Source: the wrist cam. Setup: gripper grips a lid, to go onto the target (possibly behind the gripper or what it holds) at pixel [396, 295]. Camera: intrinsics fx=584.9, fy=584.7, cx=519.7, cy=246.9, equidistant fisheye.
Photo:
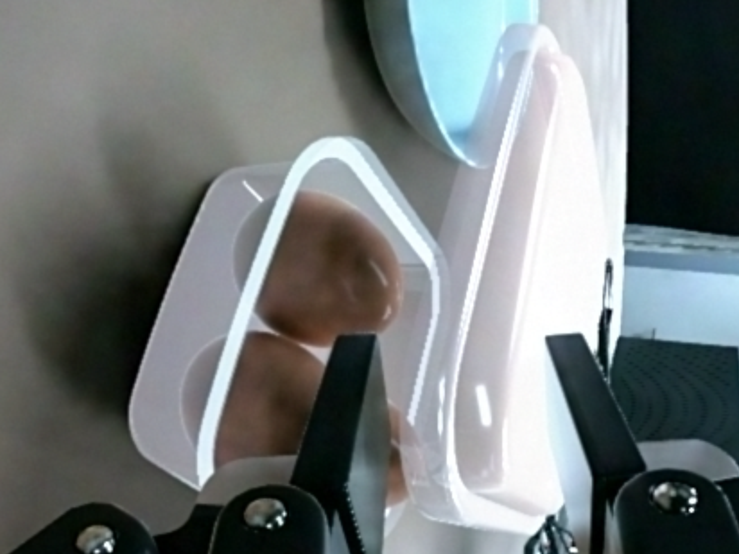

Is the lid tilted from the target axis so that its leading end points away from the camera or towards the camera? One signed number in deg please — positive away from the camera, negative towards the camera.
0
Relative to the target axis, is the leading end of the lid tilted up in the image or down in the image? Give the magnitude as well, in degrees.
Down, 1°
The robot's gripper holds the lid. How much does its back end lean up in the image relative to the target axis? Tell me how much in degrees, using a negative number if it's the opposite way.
1
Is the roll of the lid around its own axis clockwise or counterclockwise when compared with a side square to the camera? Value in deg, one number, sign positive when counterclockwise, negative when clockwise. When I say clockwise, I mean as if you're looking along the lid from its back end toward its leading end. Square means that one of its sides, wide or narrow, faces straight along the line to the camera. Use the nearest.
-23
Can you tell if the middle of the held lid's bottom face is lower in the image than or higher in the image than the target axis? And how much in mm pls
Higher, 1 mm
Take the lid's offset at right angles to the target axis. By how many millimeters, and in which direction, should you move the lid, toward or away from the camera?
3 mm away from the camera
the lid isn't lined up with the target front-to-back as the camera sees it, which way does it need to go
back, away from the camera
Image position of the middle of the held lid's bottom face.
(522, 307)
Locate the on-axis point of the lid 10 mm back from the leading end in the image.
(565, 311)
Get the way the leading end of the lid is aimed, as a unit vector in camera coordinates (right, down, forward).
[-0.96, -0.06, 0.26]
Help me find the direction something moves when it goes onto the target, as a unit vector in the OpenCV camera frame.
[-0.96, -0.08, 0.26]
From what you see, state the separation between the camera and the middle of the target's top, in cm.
14.8 cm
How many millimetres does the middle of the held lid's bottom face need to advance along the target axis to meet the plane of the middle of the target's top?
33 mm
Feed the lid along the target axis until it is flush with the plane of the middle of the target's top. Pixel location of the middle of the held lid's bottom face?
(391, 292)
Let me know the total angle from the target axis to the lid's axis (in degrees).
1°
